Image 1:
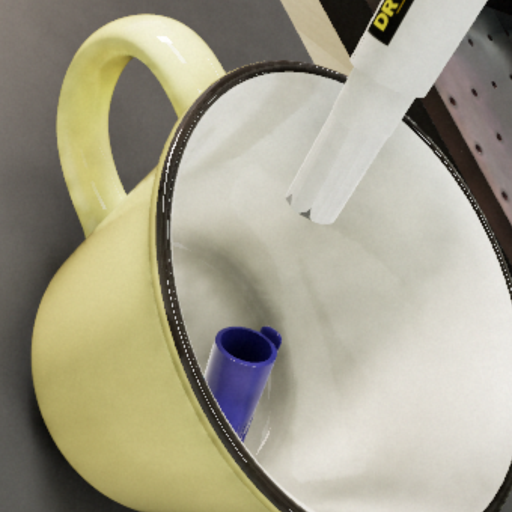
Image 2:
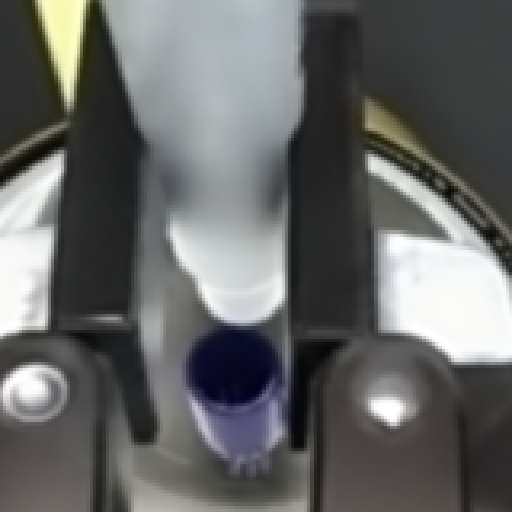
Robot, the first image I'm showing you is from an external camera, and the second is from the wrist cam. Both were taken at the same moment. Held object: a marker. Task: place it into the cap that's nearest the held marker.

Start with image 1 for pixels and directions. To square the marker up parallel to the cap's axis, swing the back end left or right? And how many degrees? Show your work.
Leading end at (310, 207)
30 mm back along its center line: (388, 76)
If it were straight, that would be at (361, 63)
The difference has a component of 28.8 px right
At about 5.51 px/mm, that's 28.8 / 5.51 = 5.2 mm
Its back end leans asin(5.2 / 30) = 10° that way, so its leading end points left
=> 10 deg left
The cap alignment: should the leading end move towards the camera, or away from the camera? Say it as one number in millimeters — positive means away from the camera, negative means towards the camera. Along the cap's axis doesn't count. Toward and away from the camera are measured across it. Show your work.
Image 1: leading end at (310, 207), cap at (246, 345)
Image 2: leading end at (242, 282), cap at (232, 370)
Let g be the gap along the axis, d the offset away from image 1's camera, and s the offset to the right in image 1
s ≈ 3.5 mm
In image 1 it looks 32.7 mm out along the axis: 0.82 g + 0.57 d - 0.01 s = 32.7
In image 2 it looks 3.6 mm across the axis (right is positive): 0.89 d + 0.45 s = 3.6
Solving: g = 38.3 mm, d = 2.3 mm
=> -2.3
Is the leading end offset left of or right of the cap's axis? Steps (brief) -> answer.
Leading end at (310, 207), cap at (246, 345)
Gap along the axis ≈ 38.3 mm
Pushed straight in, it lands at (261, 344)
Its miss has a component of 14.0 px right
Scale that way ≈ 4.06 px/mm
Offset = 14.0 / 4.06 = 3.4 mm
=> right
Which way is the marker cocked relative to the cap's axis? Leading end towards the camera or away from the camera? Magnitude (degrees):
6 deg away
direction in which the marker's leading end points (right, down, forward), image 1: [-0.32, 0.71, 0.62]
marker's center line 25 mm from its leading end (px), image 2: (236, 238)
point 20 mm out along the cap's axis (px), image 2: (223, 324)
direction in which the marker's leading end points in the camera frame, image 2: [-0.01, 0.32, 0.95]
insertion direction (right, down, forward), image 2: [0.03, 0.50, 0.87]
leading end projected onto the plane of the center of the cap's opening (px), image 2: (256, 377)
